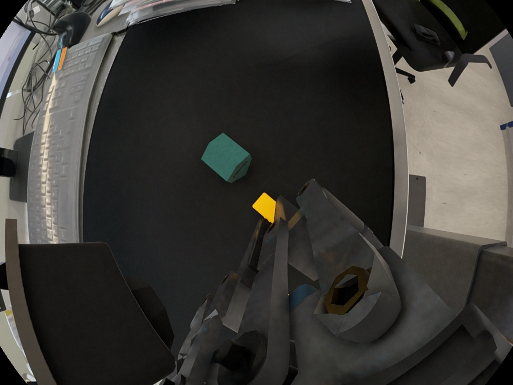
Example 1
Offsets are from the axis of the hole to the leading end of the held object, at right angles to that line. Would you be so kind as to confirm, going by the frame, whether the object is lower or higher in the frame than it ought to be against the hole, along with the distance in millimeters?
Lower, 9.0 mm
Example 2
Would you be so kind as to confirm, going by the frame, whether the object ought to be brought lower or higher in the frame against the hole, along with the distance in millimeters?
Higher, 9.0 mm
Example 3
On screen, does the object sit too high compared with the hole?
No
